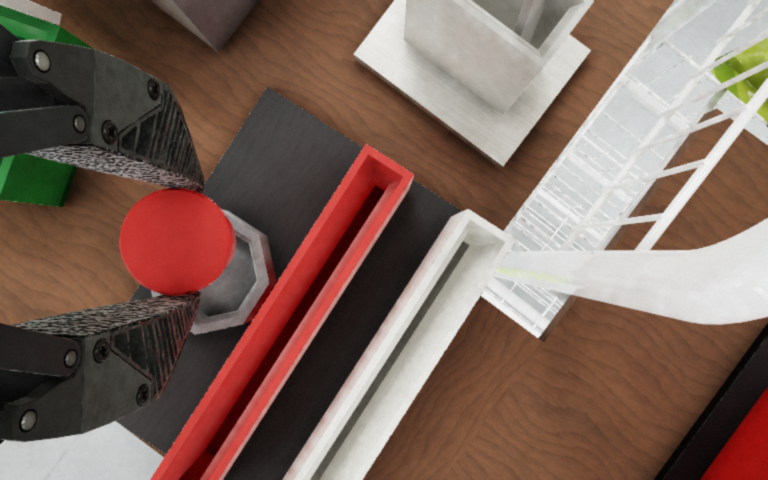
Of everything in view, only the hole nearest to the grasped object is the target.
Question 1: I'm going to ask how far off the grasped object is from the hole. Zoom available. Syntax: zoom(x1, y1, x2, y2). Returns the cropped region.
zoom(60, 110, 320, 370)
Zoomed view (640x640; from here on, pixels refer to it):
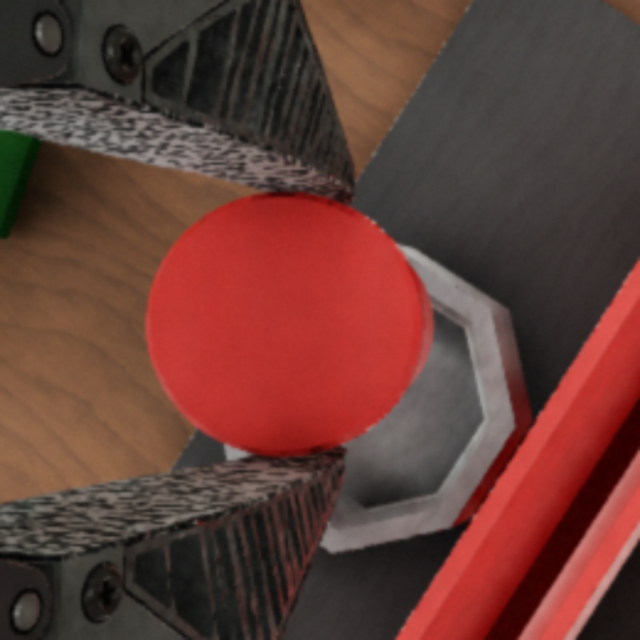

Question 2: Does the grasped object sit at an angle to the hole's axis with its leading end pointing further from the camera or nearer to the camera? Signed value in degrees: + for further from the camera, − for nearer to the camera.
7

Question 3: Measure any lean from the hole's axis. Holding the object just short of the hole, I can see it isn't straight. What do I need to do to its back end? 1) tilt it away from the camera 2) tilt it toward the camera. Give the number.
1

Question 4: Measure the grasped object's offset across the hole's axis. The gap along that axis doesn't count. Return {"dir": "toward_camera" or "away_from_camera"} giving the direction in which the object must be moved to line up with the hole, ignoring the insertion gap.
{"dir": "away_from_camera"}

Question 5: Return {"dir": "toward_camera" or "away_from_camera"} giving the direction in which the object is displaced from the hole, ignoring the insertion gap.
{"dir": "toward_camera"}
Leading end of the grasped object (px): (341, 325)
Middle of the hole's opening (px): (361, 397)
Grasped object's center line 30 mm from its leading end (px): (290, 324)
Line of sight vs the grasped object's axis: 14 degrees
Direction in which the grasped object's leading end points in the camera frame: [-0.10, 0.01, 0.99]
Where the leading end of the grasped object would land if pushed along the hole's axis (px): (363, 325)
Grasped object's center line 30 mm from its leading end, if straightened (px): (268, 323)
